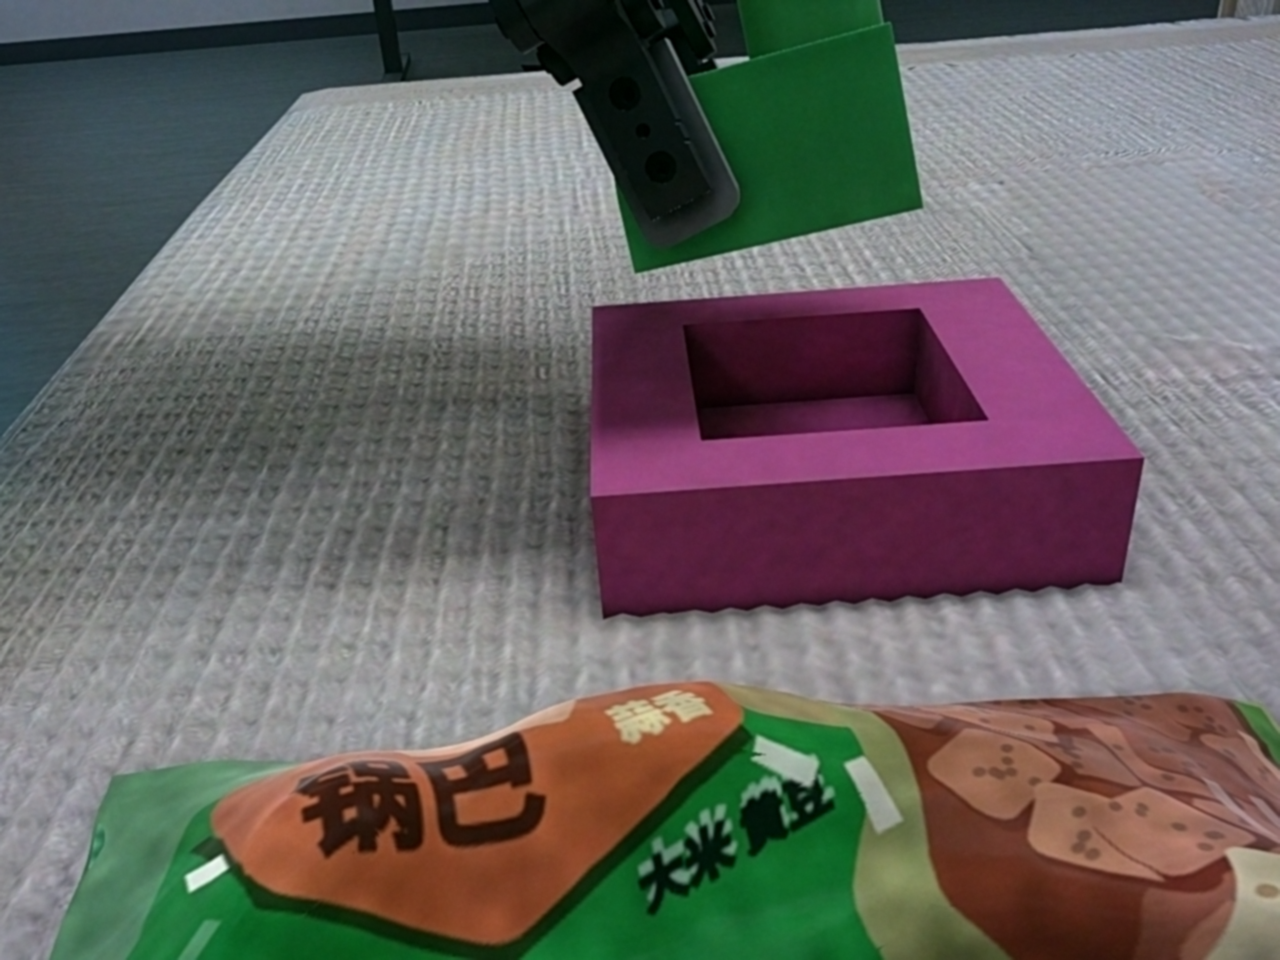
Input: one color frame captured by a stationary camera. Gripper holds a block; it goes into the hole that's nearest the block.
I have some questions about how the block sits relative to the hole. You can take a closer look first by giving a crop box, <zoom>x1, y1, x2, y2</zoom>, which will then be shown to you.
<zoom>510, 0, 1120, 610</zoom>
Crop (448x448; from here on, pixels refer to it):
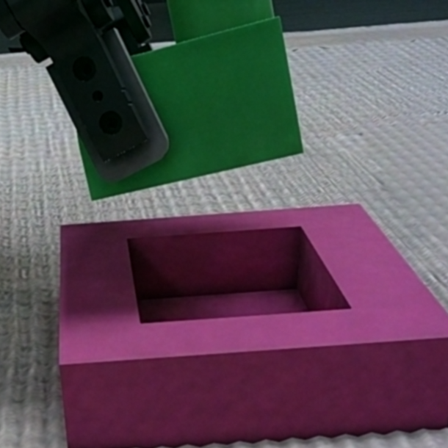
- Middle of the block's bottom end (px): [202, 169]
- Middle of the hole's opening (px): [228, 270]
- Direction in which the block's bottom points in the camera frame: [0.23, 0.94, 0.24]
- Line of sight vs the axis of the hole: 64.1°
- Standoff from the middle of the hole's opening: 33.8 mm
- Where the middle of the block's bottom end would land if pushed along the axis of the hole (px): [202, 263]
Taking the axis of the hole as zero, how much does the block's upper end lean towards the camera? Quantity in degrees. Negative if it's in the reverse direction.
-15.6
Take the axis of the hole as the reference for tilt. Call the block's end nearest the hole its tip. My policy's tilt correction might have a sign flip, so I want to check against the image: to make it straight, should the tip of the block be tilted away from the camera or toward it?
The tip should be tilted away from the camera.
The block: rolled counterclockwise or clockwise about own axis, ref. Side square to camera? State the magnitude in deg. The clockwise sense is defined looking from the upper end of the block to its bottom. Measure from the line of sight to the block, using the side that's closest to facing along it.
Clockwise, 5.3°
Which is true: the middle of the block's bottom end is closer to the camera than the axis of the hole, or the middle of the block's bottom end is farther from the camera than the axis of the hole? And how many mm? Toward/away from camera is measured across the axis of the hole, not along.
Farther, 5.3 mm
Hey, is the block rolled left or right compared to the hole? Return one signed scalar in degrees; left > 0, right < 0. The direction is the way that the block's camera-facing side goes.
10.9
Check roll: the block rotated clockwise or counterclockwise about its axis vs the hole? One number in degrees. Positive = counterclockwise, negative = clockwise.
-10.9
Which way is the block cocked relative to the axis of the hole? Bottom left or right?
Right
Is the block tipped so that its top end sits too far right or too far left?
left
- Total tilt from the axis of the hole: 19.6°
